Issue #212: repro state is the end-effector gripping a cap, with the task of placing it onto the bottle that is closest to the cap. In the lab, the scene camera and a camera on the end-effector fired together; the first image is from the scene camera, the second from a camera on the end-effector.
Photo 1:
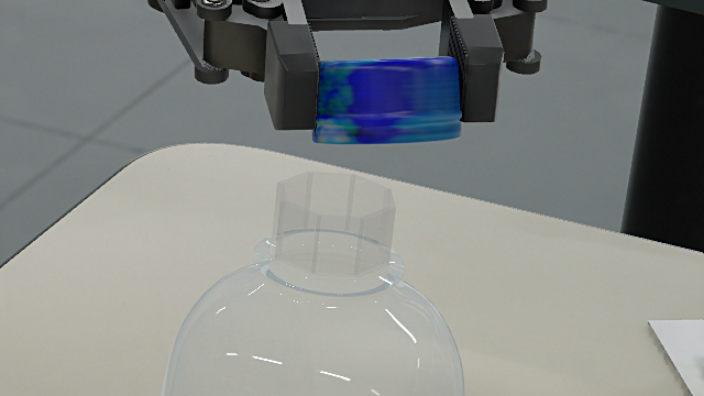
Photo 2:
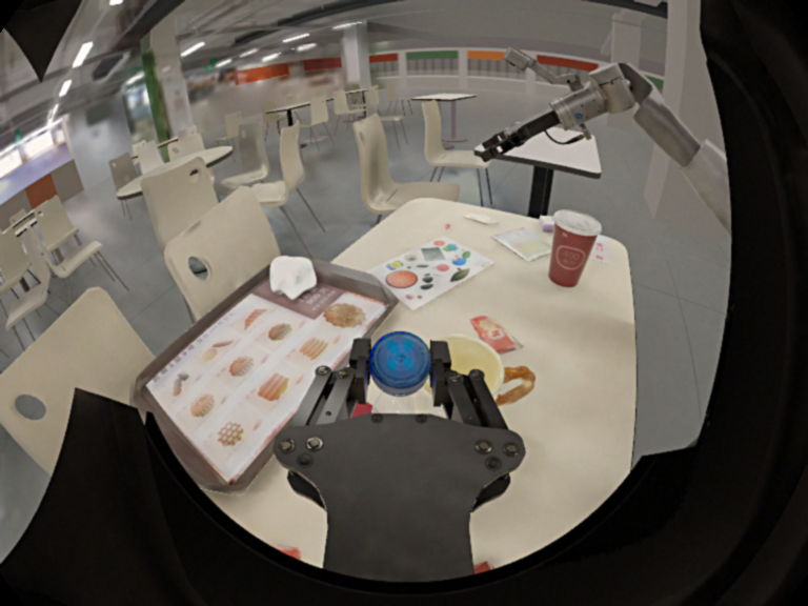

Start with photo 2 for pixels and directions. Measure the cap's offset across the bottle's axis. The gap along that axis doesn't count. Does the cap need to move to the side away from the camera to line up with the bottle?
Yes
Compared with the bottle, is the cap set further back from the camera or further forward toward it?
Further forward
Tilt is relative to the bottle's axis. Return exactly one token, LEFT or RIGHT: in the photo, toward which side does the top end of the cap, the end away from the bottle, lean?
RIGHT
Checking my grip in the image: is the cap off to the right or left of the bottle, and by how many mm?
Left, 9.8 mm
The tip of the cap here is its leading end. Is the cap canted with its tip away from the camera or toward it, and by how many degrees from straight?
Tip away from the camera, 20°
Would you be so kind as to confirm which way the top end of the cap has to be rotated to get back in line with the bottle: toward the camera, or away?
Away
